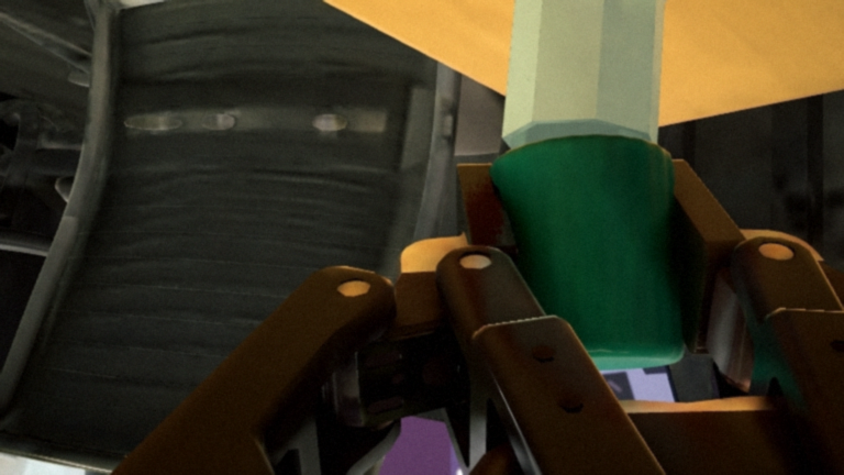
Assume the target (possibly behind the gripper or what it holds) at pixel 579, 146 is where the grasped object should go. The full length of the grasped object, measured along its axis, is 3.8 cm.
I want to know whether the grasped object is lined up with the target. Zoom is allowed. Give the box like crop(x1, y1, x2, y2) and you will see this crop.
crop(420, 20, 800, 400)
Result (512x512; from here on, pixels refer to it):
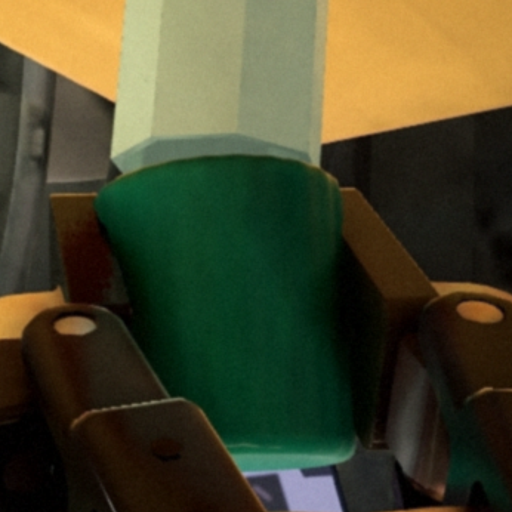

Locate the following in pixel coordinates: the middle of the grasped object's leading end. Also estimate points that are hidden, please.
[213, 192]

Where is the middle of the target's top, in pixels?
[214, 170]

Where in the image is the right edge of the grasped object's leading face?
[339, 185]

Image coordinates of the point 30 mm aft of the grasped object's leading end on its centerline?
[224, 402]

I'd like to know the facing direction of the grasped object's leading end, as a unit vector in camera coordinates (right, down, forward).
[-0.01, -0.97, 0.23]

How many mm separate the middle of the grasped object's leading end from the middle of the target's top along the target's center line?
2.3 mm

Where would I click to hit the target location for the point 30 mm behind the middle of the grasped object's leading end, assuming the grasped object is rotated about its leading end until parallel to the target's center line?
[200, 401]

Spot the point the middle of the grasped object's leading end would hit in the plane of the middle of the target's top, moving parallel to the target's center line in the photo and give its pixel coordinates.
[215, 177]

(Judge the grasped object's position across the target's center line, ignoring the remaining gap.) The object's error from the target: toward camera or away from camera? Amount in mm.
Away from camera, 2.6 mm.

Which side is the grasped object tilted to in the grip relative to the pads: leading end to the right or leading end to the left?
Right

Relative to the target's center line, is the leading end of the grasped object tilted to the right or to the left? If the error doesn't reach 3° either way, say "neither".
Left

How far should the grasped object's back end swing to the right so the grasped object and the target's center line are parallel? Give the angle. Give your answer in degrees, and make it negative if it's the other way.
-6
